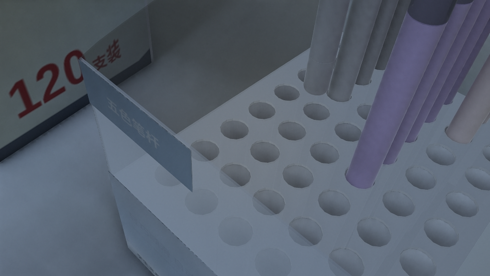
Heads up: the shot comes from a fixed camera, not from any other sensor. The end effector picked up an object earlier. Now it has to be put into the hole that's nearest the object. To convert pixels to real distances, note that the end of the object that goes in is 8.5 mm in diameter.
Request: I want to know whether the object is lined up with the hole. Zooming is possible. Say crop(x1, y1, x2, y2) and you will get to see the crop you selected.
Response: crop(230, 10, 380, 160)
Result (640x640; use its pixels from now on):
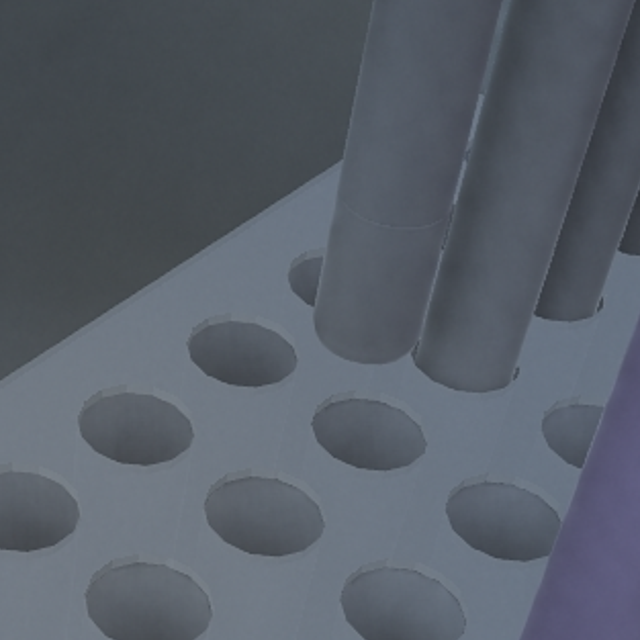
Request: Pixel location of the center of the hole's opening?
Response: (369, 429)
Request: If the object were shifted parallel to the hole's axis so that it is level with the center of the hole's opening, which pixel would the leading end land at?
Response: (343, 427)
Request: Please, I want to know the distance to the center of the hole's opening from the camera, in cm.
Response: 15.8 cm
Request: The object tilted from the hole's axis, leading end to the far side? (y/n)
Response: No
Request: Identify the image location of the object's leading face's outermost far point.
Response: (371, 308)
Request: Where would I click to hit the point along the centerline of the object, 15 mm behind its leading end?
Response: (399, 175)
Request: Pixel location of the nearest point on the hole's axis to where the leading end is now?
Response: (391, 341)
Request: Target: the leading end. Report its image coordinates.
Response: (363, 338)
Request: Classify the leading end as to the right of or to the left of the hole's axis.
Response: Left
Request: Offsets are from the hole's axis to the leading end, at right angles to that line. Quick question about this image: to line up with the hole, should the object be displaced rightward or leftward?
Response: It should be displaced rightward.
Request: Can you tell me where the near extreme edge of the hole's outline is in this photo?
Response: (360, 468)
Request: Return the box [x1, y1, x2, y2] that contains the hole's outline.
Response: [311, 390, 428, 470]
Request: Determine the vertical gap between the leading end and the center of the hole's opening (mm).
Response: 9.6 mm
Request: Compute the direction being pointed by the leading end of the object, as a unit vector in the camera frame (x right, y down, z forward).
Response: [-0.07, 0.72, 0.69]
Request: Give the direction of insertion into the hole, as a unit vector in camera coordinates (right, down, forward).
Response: [-0.06, 0.68, 0.73]
